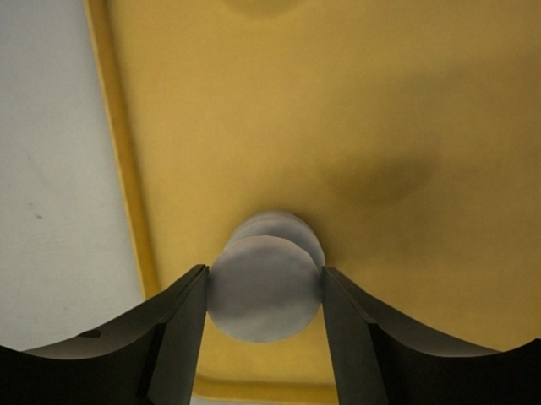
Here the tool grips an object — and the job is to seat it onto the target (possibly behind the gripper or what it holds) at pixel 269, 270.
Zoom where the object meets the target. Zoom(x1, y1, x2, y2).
zoom(200, 150, 420, 370)
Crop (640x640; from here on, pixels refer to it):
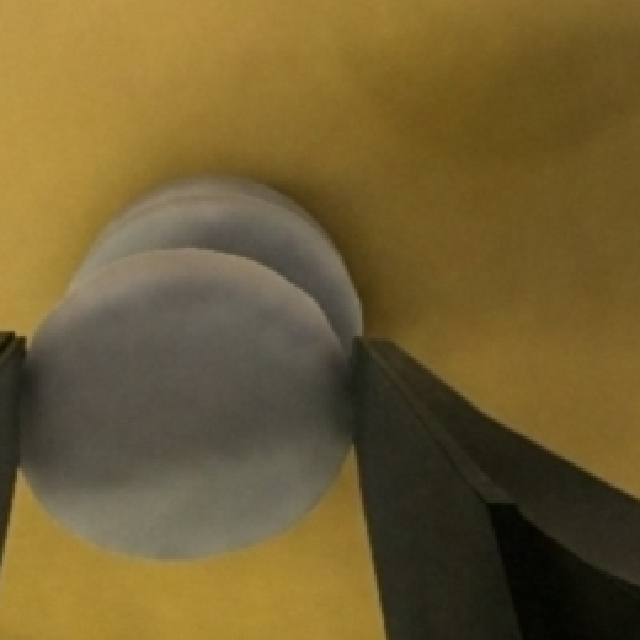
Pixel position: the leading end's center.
(183, 401)
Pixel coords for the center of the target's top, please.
(202, 348)
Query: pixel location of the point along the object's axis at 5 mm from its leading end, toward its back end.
(184, 421)
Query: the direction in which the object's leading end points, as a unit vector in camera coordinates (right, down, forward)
[-0.06, -0.37, 0.93]
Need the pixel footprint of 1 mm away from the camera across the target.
5.1
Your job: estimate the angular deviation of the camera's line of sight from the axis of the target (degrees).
27°
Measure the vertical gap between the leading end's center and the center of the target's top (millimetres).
20.0 mm
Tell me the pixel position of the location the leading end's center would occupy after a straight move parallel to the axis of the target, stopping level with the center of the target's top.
(202, 346)
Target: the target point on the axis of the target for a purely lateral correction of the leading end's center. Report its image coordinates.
(182, 403)
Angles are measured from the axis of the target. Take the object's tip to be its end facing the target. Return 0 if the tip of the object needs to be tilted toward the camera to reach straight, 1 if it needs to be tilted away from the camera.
1
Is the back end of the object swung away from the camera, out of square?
Yes
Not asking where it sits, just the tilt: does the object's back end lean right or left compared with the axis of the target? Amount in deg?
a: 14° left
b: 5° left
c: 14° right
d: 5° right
c
